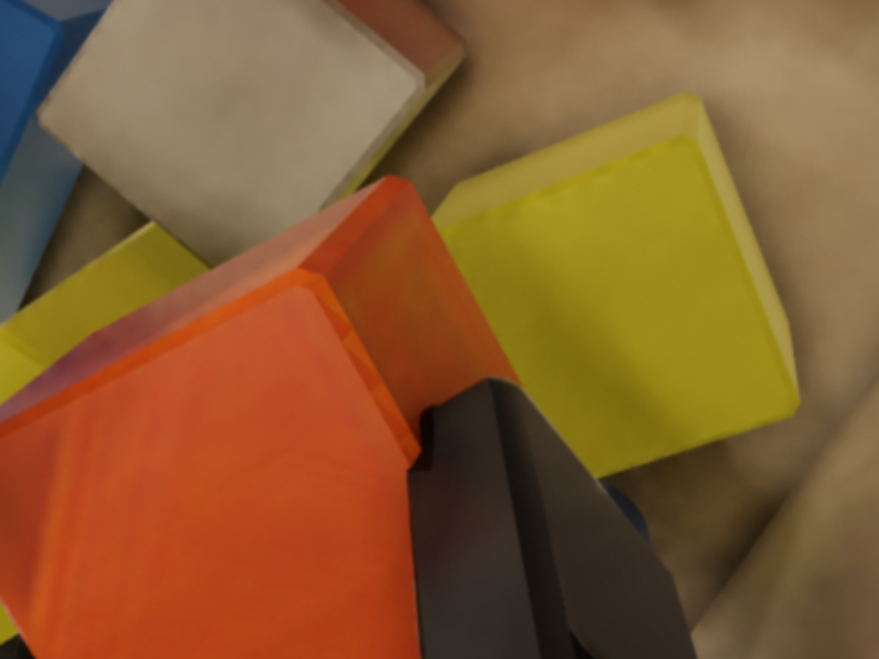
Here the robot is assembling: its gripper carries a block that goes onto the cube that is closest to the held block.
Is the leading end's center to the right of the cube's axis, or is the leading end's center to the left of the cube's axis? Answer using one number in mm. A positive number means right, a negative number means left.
-17.3
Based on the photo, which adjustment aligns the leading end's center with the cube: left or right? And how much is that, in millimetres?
Right, 17.3 mm
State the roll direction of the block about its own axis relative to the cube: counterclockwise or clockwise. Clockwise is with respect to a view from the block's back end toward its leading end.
Counterclockwise
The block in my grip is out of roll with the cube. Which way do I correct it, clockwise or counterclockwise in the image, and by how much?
Clockwise, by 5.5°.
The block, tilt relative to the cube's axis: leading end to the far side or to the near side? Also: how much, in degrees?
Far side, 0.4 deg
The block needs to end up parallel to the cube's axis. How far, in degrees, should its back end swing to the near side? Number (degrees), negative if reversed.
-0.4
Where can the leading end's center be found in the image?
[331, 421]
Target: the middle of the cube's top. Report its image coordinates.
[600, 328]
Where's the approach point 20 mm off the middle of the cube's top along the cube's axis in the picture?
[584, 396]
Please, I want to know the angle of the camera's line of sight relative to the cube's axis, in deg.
16.9 deg
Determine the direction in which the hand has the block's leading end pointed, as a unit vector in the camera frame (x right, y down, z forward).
[0.26, -0.29, 0.92]
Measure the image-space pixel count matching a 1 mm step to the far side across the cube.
10.2
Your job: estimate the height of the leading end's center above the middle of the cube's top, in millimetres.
39.6 mm
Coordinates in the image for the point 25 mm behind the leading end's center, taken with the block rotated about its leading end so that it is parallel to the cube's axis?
[238, 562]
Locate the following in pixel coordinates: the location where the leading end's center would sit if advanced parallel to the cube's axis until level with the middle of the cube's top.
[421, 284]
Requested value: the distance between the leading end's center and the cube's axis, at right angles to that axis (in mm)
17.5 mm
